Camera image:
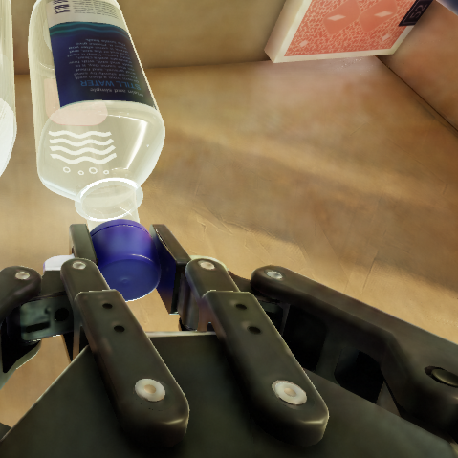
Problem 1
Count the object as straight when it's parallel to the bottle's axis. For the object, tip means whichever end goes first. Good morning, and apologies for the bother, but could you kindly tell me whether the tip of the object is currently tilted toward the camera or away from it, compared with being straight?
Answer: Away

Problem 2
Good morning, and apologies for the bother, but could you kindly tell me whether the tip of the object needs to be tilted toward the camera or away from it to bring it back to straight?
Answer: Toward

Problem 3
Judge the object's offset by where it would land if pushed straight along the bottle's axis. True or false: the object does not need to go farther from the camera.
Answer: False
